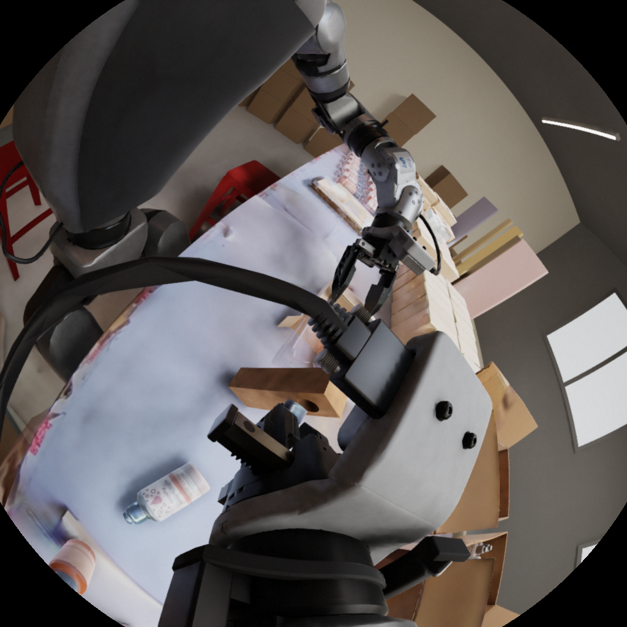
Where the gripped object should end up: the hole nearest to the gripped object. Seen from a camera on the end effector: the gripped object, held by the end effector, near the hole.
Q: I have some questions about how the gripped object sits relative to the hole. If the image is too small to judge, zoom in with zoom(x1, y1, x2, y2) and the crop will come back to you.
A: zoom(260, 340, 360, 440)
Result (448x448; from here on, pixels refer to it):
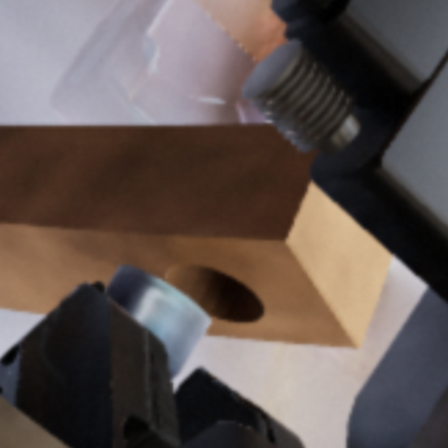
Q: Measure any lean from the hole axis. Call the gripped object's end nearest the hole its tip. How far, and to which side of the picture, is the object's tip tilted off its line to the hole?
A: 6° to the right
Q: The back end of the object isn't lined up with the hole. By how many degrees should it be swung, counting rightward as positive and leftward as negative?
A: +6°
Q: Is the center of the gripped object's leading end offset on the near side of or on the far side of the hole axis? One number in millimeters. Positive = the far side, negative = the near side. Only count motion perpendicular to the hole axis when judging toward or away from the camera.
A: -6.5
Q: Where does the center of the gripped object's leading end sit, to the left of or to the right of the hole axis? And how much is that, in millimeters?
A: 7.5 mm left
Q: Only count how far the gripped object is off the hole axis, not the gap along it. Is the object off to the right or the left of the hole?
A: It's off to the left.
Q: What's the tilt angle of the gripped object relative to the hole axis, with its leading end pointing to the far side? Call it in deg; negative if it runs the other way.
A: -13
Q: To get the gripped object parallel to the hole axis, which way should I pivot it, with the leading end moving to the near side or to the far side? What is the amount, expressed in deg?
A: 13° to the far side
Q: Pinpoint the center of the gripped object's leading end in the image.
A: [165, 294]
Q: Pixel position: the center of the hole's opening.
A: [214, 294]
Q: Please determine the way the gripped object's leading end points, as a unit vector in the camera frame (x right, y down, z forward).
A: [0.49, -0.70, 0.52]
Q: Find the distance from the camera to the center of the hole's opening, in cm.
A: 19.6 cm
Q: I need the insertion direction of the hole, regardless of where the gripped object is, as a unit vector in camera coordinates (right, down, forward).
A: [0.35, -0.61, 0.72]
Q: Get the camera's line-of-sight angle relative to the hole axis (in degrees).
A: 64
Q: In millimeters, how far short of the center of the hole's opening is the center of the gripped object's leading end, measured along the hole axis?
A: 7.0 mm
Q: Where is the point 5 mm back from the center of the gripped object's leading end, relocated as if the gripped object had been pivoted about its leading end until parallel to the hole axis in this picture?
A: [153, 319]
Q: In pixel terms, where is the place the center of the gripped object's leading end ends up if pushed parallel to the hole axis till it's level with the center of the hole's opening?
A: [181, 260]
